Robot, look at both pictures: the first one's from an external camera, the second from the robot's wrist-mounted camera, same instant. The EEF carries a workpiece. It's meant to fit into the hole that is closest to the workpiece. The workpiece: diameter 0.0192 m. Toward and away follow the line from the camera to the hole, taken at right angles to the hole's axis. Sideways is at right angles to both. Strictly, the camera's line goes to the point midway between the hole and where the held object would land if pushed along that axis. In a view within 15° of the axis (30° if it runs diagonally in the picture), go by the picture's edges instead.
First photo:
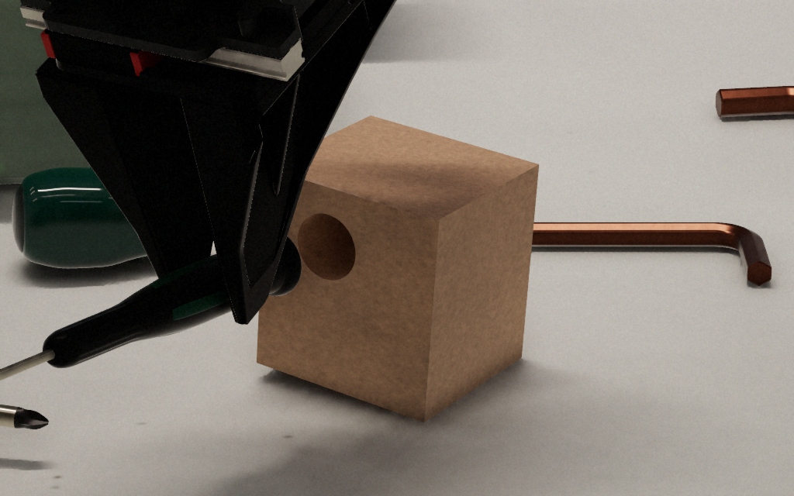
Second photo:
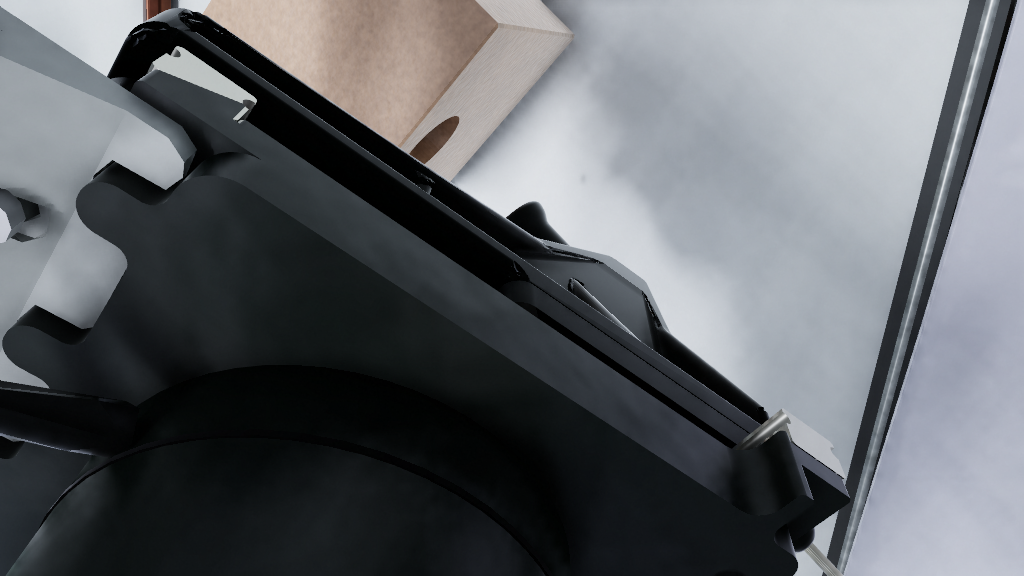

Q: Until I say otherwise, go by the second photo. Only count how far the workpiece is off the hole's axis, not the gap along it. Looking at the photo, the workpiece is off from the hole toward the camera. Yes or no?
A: Yes
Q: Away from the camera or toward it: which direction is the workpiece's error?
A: Toward the camera.
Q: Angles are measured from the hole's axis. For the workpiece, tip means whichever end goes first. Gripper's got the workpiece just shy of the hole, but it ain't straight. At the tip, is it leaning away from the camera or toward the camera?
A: Away
